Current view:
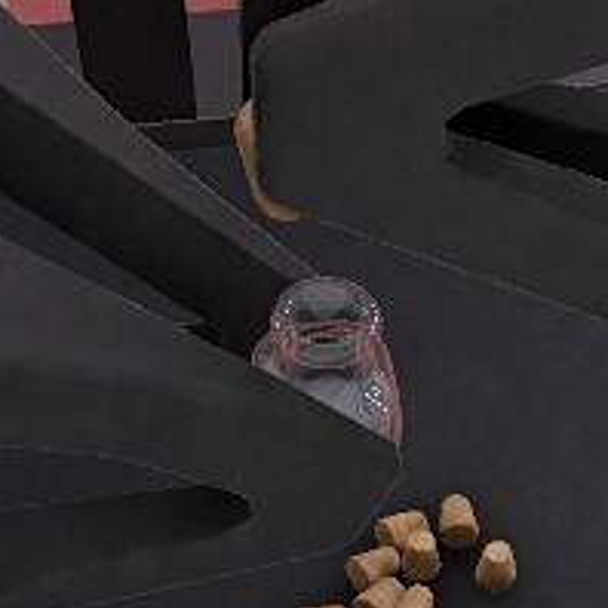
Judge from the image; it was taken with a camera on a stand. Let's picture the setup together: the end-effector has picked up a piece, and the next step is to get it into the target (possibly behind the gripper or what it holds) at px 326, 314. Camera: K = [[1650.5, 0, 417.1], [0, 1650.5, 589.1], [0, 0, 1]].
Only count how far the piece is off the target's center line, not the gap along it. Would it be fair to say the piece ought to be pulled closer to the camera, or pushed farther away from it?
pulled
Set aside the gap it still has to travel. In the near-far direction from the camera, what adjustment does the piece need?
Move it nearer the camera.
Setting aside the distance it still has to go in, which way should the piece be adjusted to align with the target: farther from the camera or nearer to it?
Nearer
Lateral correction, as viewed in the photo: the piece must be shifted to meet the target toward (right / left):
Right
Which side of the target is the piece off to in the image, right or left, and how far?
Left, 3.3 mm
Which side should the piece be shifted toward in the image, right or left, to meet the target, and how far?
Right, 3.3 mm
